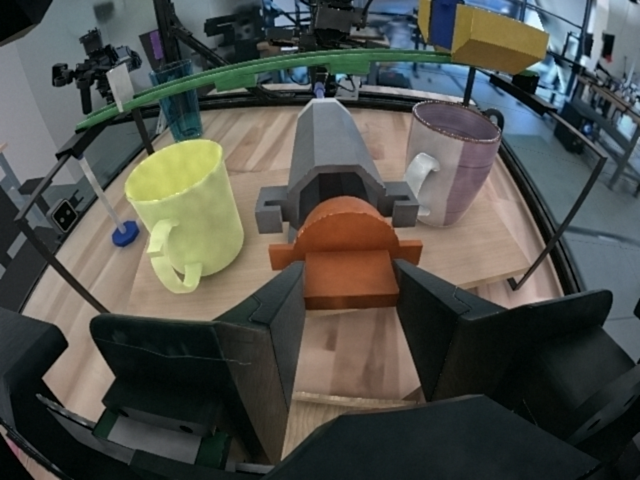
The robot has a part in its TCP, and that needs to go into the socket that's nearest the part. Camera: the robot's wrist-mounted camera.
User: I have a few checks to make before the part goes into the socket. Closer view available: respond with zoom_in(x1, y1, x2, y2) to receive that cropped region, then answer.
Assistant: zoom_in(230, 140, 480, 390)
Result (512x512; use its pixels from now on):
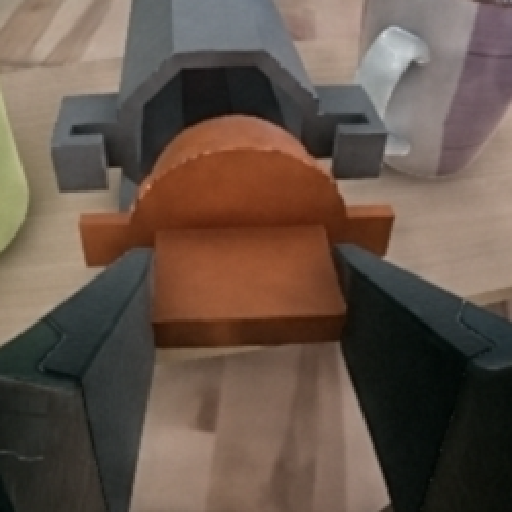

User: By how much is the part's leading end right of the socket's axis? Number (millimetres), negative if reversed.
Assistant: 1.6

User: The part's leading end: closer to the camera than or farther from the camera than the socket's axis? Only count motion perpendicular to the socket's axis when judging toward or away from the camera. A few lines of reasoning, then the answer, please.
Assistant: Leading end at (232, 181), socket at (219, 140)
Gap along the axis ≈ 9.5 mm
Pushed straight in, it lands at (228, 158)
Its miss has a component of 19.0 px farther from the camera
Scale that way ≈ 3.34 px/mm
Offset = 19.0 / 3.34 = 5.7 mm
So: Farther

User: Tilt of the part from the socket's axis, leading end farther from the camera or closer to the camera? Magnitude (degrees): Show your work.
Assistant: Leading end at (232, 181)
30 mm back along its center line: (242, 270)
If it were straight, that would be at (246, 276)
The difference has a component of 6.2 px closer to the camera
At about 3.45 px/mm, that's 6.2 / 3.45 = 1.8 mm
Its back end leans asin(1.8 / 30) = 3° that way, so its leading end points farther from the camera
So: Farther, 3 degrees

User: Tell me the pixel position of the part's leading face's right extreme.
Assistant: (308, 171)

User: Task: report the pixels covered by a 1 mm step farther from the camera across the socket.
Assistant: 3.4

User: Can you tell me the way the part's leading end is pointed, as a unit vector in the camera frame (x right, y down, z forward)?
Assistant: [0.00, -0.60, 0.80]

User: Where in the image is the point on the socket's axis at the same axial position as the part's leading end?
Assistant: (222, 163)
